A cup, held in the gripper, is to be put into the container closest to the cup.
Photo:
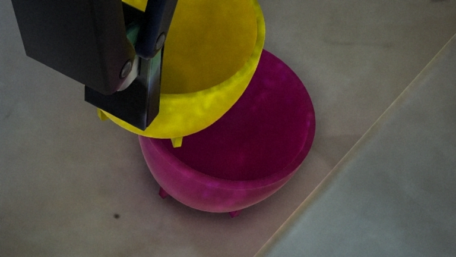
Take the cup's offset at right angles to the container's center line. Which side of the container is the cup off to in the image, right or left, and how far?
Left, 22.6 mm
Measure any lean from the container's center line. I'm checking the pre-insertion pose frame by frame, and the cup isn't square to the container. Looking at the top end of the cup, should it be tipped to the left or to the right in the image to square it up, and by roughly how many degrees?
To the right, about 7°
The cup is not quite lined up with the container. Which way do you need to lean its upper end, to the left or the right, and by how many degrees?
To the right, 7°
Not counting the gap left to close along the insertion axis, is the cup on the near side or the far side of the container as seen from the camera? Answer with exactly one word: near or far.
near
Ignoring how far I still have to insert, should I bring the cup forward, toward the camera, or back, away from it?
I should bring it back.
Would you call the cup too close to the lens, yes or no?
Yes
